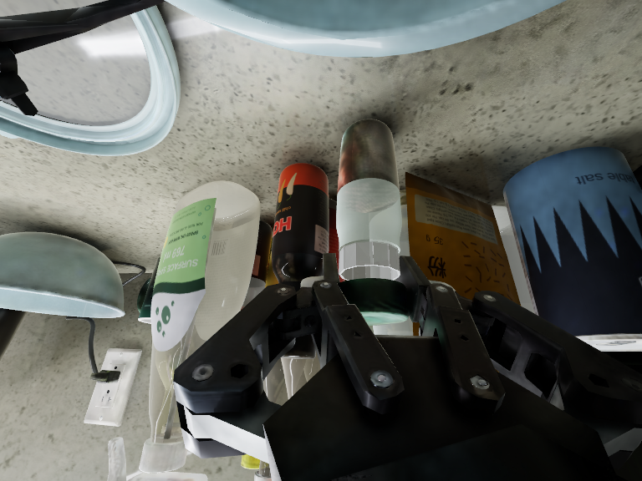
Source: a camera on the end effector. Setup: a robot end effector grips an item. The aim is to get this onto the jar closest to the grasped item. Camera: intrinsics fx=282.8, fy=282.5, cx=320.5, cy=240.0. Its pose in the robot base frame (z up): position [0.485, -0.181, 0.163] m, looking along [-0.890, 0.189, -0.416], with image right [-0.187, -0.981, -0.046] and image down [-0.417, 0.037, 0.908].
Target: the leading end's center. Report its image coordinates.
(368, 288)
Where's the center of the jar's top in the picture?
(369, 275)
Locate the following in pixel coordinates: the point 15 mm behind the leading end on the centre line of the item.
(369, 315)
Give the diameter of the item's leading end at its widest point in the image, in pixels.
73 px
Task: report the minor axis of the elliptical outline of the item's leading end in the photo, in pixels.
21 px
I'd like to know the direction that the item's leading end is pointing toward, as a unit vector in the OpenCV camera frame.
[0.02, -0.90, 0.43]
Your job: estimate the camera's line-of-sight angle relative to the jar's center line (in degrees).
72°
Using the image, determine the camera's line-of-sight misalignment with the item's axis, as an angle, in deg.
74°
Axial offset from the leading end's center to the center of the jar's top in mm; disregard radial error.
9.2 mm
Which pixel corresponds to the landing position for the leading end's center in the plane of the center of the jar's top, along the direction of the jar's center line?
(368, 273)
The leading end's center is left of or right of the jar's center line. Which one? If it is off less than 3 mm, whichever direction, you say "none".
none
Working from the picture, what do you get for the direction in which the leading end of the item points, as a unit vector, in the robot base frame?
[-0.01, 0.03, -1.00]
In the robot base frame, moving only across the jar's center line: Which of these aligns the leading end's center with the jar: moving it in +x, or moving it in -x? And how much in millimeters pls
-x, 3.2 mm
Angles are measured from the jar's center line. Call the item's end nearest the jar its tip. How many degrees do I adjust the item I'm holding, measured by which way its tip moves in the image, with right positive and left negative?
2°
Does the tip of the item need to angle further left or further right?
Further right
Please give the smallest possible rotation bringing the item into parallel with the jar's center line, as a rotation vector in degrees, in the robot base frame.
[-2, -1, 0]
